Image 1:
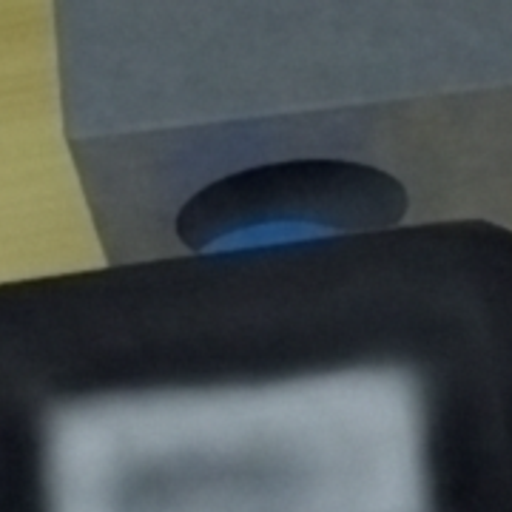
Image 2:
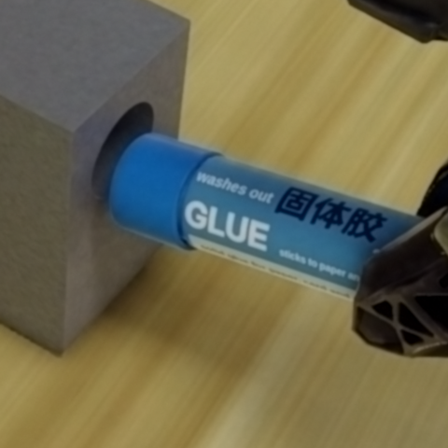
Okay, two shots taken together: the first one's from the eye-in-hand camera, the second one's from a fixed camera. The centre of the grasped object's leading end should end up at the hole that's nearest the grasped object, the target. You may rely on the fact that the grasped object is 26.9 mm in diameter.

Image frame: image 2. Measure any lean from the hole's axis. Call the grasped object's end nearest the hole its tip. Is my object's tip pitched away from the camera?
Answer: Yes.
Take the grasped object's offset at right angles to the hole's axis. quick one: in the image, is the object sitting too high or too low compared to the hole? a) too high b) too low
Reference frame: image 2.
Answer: b
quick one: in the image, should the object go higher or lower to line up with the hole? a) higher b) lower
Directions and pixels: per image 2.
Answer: a
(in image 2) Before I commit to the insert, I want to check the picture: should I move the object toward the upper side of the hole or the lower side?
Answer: Move it toward the upper side in the picture.
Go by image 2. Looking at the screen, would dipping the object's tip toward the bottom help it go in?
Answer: No
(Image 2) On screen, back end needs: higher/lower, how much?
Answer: Lower, 8.1°
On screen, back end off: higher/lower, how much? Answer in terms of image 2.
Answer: Higher, 8.1°
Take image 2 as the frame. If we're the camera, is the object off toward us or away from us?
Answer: away from us
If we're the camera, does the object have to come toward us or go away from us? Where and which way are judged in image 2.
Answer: toward us
